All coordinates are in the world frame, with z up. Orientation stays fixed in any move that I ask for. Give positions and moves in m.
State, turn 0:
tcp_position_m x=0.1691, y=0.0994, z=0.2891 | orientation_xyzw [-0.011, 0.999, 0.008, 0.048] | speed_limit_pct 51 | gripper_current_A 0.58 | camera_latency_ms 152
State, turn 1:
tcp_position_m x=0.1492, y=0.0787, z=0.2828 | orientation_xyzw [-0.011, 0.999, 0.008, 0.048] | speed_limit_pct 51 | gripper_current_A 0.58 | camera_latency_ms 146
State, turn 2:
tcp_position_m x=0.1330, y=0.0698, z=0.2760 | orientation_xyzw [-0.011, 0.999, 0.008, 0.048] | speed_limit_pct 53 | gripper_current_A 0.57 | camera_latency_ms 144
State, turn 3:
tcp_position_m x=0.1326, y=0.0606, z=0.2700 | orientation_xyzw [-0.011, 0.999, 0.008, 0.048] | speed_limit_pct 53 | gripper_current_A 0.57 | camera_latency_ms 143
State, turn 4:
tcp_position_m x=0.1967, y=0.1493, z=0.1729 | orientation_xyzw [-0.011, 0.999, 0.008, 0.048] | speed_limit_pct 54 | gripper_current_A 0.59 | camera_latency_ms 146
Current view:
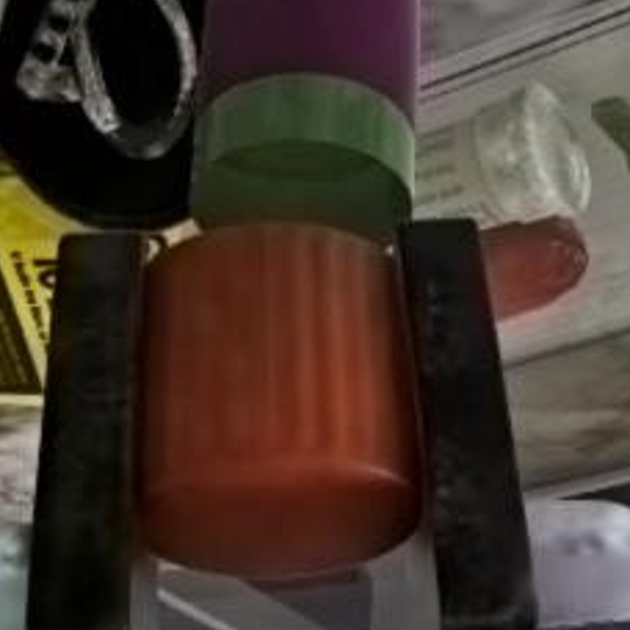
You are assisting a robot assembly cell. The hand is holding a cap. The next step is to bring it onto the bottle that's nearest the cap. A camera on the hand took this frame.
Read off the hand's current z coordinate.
0.1729 m
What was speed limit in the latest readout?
54%
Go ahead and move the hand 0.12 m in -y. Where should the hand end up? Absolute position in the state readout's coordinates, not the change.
x=0.1967, y=0.0293, z=0.1729
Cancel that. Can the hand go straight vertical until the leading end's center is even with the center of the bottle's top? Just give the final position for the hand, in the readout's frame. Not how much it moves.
x=0.1967, y=0.1493, z=0.1621
